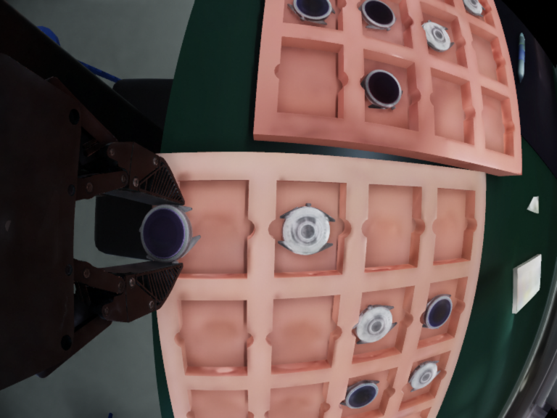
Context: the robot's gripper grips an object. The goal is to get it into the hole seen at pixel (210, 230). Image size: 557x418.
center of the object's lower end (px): (169, 233)
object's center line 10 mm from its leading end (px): (162, 233)
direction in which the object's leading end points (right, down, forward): [0.11, 0.11, 0.99]

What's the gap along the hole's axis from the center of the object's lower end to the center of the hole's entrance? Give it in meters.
Unclear from nearly end-on: roughly 0.009 to 0.032 m. A side view would help.
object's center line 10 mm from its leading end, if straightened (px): (166, 235)
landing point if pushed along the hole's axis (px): (174, 230)
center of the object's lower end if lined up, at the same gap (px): (208, 234)

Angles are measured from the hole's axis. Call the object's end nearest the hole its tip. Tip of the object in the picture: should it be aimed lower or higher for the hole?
higher

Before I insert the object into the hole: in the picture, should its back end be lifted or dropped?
Dropped

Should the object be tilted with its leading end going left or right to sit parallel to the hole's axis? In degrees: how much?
14.0° left

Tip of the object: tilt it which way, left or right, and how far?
14.0° to the left

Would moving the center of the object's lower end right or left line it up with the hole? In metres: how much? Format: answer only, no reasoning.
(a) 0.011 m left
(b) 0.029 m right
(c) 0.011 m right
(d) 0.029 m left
b

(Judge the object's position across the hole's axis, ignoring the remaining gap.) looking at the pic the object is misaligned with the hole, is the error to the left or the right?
to the left
